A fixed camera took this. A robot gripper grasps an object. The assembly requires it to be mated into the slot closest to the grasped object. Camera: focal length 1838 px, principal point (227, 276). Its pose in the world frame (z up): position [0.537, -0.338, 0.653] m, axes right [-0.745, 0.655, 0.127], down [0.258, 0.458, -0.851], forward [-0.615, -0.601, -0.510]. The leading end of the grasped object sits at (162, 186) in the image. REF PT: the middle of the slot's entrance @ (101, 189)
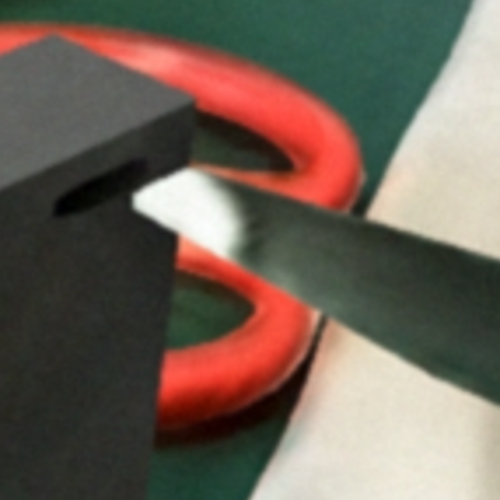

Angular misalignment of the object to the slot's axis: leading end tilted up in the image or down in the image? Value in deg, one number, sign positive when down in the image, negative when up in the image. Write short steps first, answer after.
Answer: Leading end at (162, 186)
20 mm back along its center line: (354, 267)
If it were straight, that would be at (353, 278)
The difference has a component of 10.4 px up in the image
At about 12.34 px/mm, that's 10.4 / 12.34 = 0.8 mm
Its back end leans asin(0.8 / 20) = 2° that way, so its leading end points down in the image
Answer: 2
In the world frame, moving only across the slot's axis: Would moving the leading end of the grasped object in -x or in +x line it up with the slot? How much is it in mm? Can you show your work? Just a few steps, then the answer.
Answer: Move down in the image ≈ 2.5 mm, along [0.55, 0.11, -0.83]
Move away from the camera ≈ -4.4 mm, along [-0.81, -0.17, -0.56]
x: 2.5 × 0.55 + -4.4 × -0.81 = 4.9 mm
Answer: +x, 4.9 mm
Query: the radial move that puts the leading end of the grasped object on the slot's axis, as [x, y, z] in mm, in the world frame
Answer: [4.9, 1.0, 0.4]
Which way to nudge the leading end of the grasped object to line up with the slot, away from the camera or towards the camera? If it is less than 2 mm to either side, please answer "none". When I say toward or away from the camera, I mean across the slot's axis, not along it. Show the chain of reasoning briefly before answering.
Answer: Leading end at (162, 186), slot at (101, 189)
Gap along the axis ≈ 2.7 mm
Pushed straight in, it lands at (138, 174)
Its miss has a component of 27.0 px away from the camera
Scale that way ≈ 6.19 px/mm
Offset = 27.0 / 6.19 = 4.4 mm
Answer: Towards
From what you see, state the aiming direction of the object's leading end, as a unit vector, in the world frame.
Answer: [0.20, -0.98, -0.05]
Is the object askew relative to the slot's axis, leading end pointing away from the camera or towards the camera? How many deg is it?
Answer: Away, 2°
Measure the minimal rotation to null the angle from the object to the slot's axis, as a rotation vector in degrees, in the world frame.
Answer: [-3, -1, 0]
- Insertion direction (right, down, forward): [-0.79, -0.40, 0.47]
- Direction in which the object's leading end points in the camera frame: [-0.79, -0.35, 0.50]
